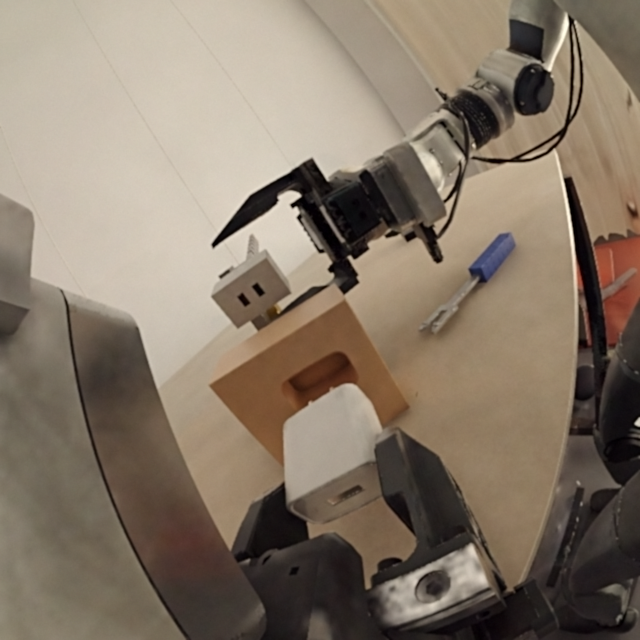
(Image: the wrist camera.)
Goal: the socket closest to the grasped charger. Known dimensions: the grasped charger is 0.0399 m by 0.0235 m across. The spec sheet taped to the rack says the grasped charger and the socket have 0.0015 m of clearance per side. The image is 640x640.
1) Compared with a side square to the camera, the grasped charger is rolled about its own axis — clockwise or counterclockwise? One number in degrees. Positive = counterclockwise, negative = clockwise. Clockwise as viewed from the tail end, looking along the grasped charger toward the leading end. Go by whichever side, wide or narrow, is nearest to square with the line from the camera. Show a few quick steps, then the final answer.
Across its leading end, its midline runs from (312,404) to (335,389)
Square to the camera, that would run from (309,399) to (337,393)
So it's rolled about 27° counterclockwise
So: 27
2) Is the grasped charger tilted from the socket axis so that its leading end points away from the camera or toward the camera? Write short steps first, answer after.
Leading end at (323,396)
50 mm back along its center line: (339,474)
If it were straight, that would be at (339,465)
The difference has a component of 9.2 px away from the camera
At about 1.85 px/mm, that's 9.2 / 1.85 = 5.0 mm
Its tail end leans asin(5.0 / 50) = 6° that way, so its leading end points toward the camera
So: toward
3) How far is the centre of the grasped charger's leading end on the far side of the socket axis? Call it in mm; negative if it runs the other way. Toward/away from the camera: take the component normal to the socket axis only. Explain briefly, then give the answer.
Leading end at (323,396), socket at (320,383)
Gap along the axis ≈ 23.0 mm
Pushed straight in, it lands at (319,375)
Its miss has a component of 8.0 px toward the camera
Scale that way ≈ 1.55 px/mm
Offset = 8.0 / 1.55 = 5.2 mm
So: -5.2
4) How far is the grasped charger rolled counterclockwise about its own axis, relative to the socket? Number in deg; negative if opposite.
5
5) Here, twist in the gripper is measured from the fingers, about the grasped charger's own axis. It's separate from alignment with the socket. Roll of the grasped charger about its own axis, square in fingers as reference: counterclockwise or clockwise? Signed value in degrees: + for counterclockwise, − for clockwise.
4
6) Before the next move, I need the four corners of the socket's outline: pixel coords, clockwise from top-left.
(275,385), (340,346), (363,380), (301,417)
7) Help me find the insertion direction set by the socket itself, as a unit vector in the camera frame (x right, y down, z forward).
[-0.10, -0.30, 0.95]
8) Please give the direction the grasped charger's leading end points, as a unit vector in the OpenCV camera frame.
[-0.11, -0.39, 0.91]
